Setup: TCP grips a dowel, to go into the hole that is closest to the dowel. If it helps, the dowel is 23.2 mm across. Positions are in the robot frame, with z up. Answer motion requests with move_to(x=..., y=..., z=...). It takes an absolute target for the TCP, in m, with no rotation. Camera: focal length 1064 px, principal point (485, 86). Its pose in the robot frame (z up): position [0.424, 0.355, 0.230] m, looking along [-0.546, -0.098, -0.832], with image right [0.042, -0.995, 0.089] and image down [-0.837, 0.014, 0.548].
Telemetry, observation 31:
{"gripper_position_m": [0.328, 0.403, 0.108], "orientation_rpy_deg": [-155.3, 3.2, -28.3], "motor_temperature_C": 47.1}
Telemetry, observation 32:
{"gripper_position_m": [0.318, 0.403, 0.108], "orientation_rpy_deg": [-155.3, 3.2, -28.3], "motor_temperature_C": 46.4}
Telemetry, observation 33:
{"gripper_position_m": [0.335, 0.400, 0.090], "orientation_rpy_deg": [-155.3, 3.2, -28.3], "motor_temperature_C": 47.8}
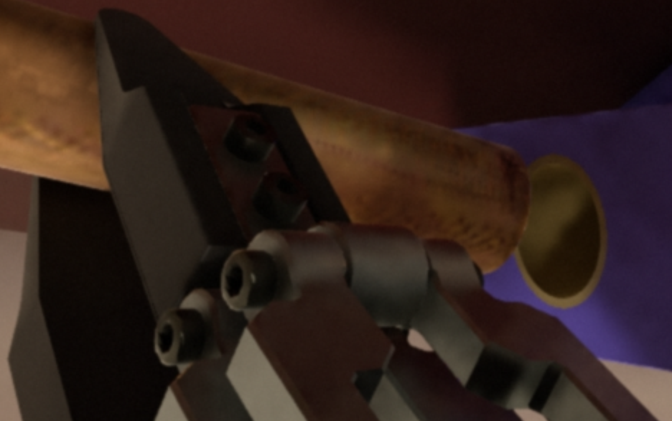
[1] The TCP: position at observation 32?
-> [0.318, 0.403, 0.108]

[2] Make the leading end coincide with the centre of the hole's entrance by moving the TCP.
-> move_to(x=0.328, y=0.388, z=0.089)
